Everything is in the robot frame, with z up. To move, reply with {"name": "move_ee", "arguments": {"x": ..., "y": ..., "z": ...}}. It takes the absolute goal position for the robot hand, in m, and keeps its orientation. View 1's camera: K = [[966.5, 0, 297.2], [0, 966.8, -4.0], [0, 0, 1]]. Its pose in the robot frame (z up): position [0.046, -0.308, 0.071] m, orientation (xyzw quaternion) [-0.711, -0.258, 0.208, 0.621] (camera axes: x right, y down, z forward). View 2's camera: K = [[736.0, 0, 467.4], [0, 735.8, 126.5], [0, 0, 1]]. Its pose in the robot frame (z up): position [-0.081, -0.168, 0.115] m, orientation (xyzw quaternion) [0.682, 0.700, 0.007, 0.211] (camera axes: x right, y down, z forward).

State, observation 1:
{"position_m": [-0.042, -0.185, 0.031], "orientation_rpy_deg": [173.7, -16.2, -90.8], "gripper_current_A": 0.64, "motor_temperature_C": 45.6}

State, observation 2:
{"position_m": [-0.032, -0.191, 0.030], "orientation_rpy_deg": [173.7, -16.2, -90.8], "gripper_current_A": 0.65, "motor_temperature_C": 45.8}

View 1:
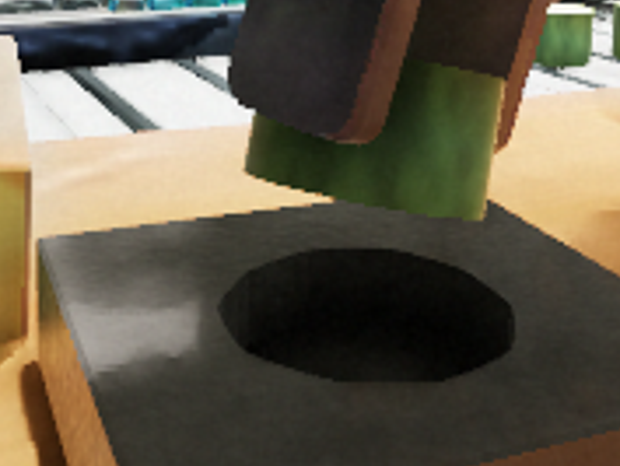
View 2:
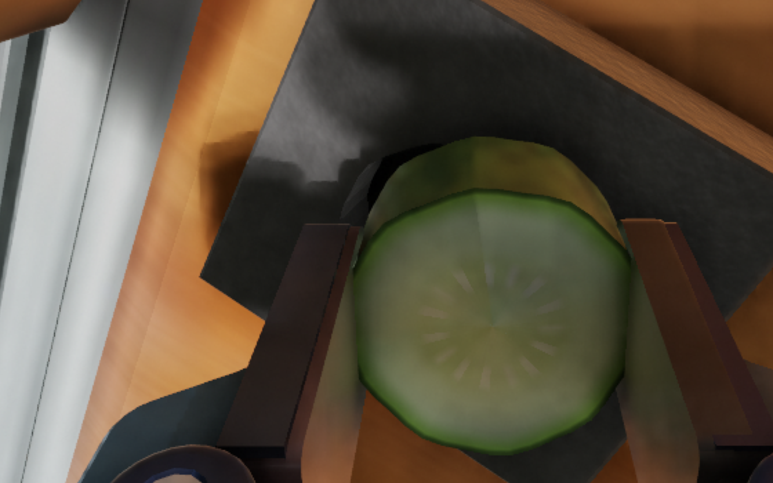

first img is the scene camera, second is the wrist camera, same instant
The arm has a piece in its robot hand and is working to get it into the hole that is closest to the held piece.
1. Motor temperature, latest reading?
45.8 C
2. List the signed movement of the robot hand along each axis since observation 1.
[0.010, -0.006, -0.001]
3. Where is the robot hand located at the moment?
[-0.032, -0.191, 0.030]
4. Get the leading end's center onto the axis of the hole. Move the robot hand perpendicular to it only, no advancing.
{"name": "move_ee", "arguments": {"x": -0.024, "y": -0.201, "z": 0.030}}
